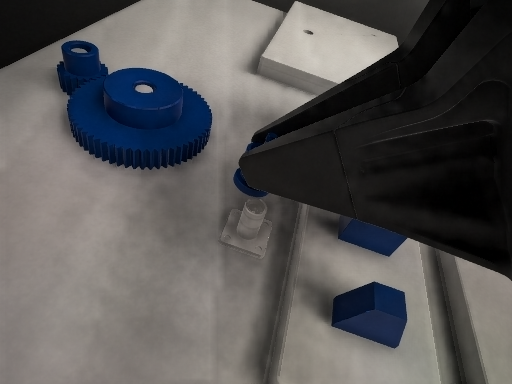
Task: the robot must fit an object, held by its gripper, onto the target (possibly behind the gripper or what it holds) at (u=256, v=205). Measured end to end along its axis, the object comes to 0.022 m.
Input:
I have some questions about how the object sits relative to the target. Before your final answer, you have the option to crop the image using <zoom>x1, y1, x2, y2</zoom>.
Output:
<zoom>140, 80, 290, 230</zoom>
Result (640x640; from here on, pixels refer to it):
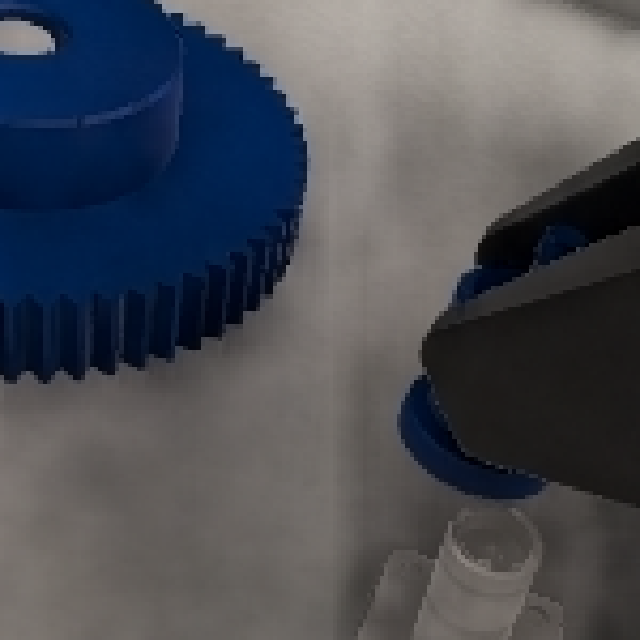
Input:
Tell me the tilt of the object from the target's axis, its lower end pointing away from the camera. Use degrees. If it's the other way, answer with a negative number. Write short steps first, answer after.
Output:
If it were straight, the object would be seen about 47° from end-on
It's seen about 53° from end-on
Its rear end leans 53 - 47 = 6° away from the camera, so its lower end points toward the camera
Answer: -6
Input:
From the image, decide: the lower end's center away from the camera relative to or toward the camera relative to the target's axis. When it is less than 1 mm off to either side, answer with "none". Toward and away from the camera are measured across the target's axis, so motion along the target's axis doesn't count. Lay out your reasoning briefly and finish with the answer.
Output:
Lower end at (476, 445), target at (496, 537)
Gap along the axis ≈ 3.4 mm
Pushed straight on, it lands at (467, 472)
Its miss has a component of 51.4 px away from the camera
Scale that way ≈ 8.39 px/mm
Offset = 51.4 / 8.39 = 6.1 mm
Answer: Away
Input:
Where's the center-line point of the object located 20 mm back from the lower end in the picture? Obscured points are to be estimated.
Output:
(561, 253)
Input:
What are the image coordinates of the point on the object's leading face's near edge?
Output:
(458, 494)
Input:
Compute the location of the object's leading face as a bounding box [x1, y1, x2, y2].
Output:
[396, 390, 554, 504]
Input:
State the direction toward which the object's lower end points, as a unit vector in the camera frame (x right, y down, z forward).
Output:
[-0.33, 0.72, 0.61]
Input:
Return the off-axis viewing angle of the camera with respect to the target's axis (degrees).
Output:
43°
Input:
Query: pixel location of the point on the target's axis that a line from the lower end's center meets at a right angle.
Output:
(506, 510)
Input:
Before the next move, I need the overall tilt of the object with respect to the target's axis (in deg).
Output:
8°
